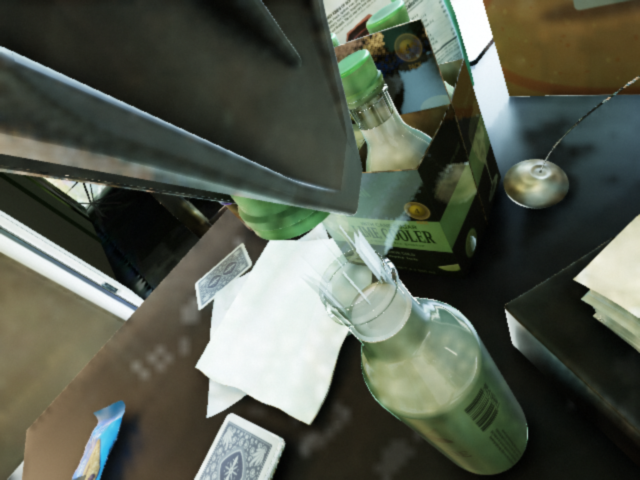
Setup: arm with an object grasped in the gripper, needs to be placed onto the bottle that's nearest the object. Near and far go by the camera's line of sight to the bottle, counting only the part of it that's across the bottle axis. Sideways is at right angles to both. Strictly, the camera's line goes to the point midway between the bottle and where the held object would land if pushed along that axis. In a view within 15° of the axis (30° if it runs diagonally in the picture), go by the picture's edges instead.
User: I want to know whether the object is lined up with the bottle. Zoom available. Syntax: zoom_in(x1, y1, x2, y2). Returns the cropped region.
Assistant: zoom_in(220, 140, 390, 310)
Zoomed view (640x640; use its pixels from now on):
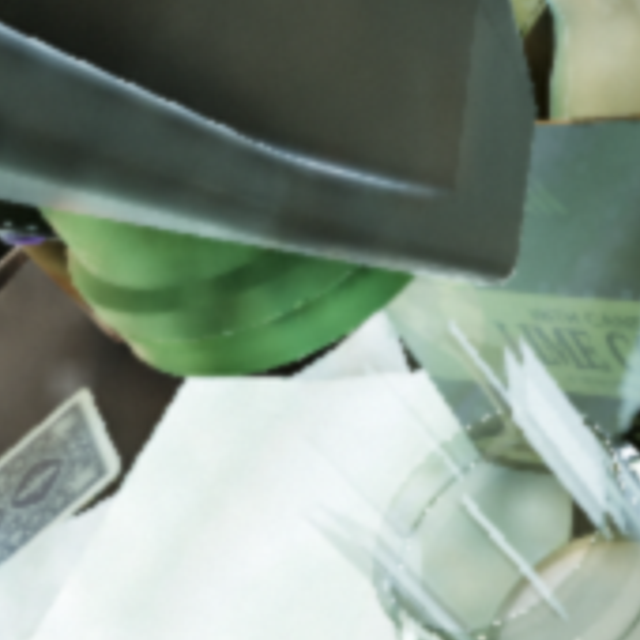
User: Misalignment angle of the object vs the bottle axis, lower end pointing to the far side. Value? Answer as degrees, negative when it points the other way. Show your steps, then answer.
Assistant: If it were straight, the object would be seen about 62° from end-on
It's seen about 58° from end-on
Its tail end leans 62 - 58 = 4° to the near side, so its lower end points to the far side
=> 4
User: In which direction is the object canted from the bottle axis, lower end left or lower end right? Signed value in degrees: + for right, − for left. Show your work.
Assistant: Lower end at (287, 243)
10 mm back along its center line: (218, 128)
If it were straight, that would be at (198, 138)
The difference has a component of 21.6 px right
At about 15.61 px/mm, that's 21.6 / 15.61 = 1.4 mm
Its tail end leans asin(1.4 / 10) = 8° that way, so its lower end points left
=> -8
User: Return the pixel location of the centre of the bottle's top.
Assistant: (409, 425)
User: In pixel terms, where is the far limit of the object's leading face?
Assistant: (228, 174)
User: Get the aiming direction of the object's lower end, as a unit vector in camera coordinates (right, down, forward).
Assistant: [0.40, 0.67, 0.63]
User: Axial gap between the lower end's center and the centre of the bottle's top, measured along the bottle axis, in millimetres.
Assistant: 17.8 mm
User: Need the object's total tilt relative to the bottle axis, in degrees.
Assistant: 9°
